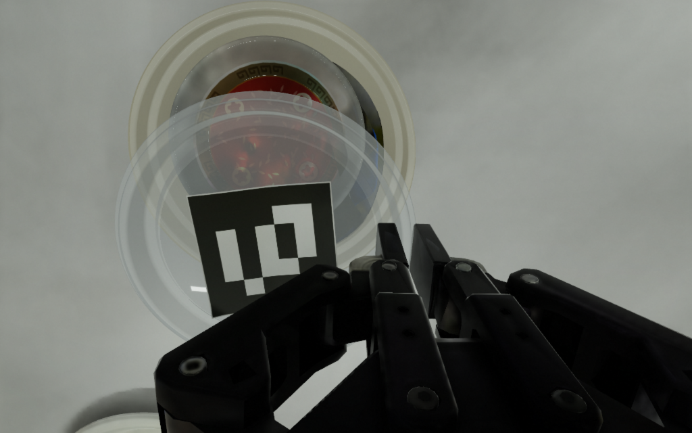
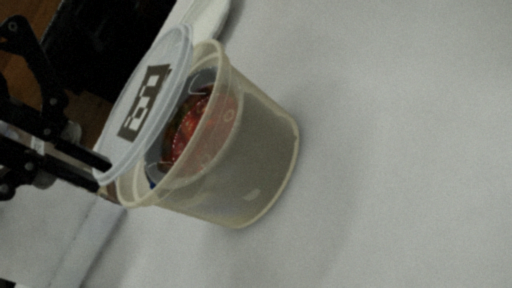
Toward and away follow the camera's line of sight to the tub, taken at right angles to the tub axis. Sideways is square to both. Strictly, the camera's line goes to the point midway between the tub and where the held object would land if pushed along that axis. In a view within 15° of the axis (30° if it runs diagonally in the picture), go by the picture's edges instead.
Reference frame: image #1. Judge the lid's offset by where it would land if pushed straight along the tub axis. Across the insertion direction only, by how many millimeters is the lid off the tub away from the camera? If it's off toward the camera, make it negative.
+31.4 mm
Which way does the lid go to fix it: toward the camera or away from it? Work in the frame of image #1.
Toward the camera, 31.4 mm.
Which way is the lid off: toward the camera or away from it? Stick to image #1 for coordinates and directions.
Away from the camera, 31.4 mm.
